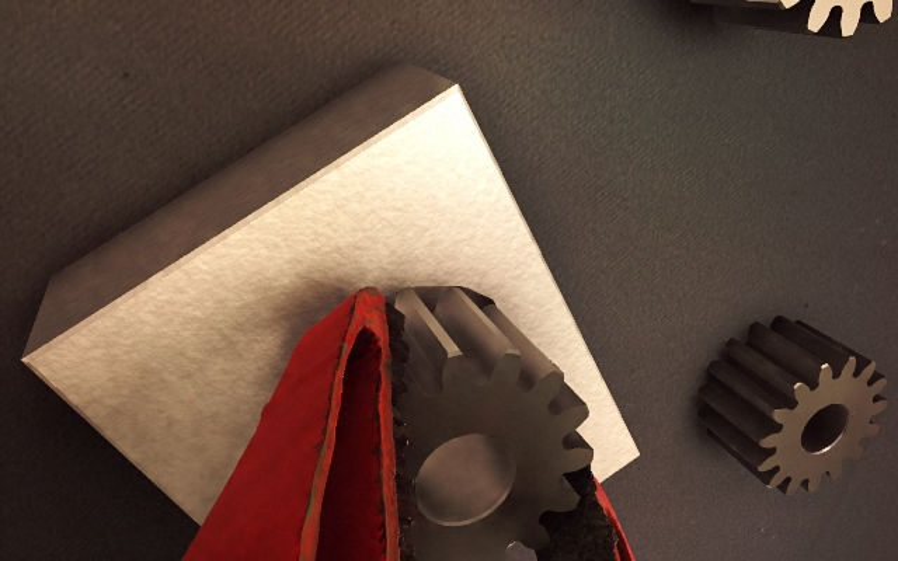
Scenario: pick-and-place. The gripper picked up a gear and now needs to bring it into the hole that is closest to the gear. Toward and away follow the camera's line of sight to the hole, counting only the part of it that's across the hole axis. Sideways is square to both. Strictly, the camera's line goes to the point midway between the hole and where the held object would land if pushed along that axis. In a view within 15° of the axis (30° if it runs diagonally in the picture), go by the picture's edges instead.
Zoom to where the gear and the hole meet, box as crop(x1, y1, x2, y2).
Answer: crop(160, 131, 590, 561)
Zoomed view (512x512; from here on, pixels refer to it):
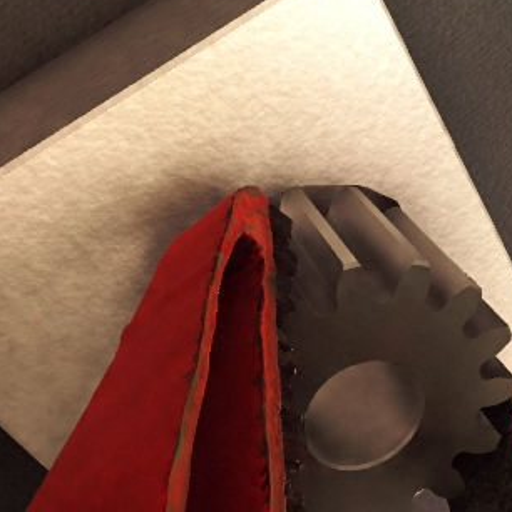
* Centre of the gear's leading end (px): (306, 316)
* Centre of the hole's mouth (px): (312, 319)
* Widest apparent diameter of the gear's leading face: 286 px
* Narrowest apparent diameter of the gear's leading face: 237 px
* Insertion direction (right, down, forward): [-0.34, -0.38, 0.86]
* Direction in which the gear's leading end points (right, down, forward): [-0.32, -0.34, 0.88]
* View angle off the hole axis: 37.2°
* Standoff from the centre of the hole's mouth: 2.5 mm
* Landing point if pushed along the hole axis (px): (301, 307)

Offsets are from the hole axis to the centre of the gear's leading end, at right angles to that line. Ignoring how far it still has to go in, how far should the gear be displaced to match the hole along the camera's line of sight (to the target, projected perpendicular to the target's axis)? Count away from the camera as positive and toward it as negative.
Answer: +3.0 mm

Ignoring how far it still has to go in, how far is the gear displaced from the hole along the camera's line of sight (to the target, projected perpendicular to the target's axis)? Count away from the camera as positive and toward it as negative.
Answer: -3.0 mm

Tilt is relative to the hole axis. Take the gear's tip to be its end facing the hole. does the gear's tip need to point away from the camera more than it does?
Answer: no

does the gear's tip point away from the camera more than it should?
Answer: yes
